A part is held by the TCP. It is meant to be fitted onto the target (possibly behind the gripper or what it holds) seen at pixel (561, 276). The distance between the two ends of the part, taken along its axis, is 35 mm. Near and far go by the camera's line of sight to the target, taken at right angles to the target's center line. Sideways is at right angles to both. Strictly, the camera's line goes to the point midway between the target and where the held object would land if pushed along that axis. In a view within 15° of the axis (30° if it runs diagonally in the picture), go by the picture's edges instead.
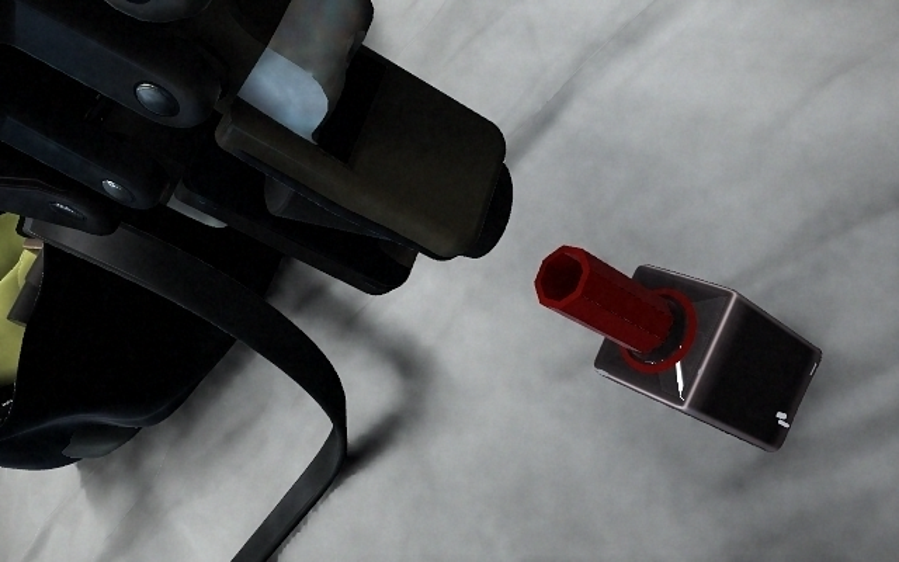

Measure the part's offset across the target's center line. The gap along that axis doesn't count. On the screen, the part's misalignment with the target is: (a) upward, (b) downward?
(a) upward
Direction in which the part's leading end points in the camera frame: [0.85, 0.17, 0.49]
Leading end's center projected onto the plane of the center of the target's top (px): (569, 258)
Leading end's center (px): (484, 208)
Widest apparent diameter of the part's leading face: 102 px
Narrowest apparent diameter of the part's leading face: 52 px
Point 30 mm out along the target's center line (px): (444, 211)

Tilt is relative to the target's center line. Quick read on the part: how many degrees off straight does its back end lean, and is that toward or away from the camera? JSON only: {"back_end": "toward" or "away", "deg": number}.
{"back_end": "away", "deg": 6.4}

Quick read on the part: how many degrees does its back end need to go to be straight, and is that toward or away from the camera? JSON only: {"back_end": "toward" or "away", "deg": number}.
{"back_end": "toward", "deg": 6.4}
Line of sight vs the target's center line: 44.9°
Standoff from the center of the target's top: 22.8 mm

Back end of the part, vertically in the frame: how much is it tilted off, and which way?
13.5°, down

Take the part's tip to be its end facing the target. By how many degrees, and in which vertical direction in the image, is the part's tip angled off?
13.5° up
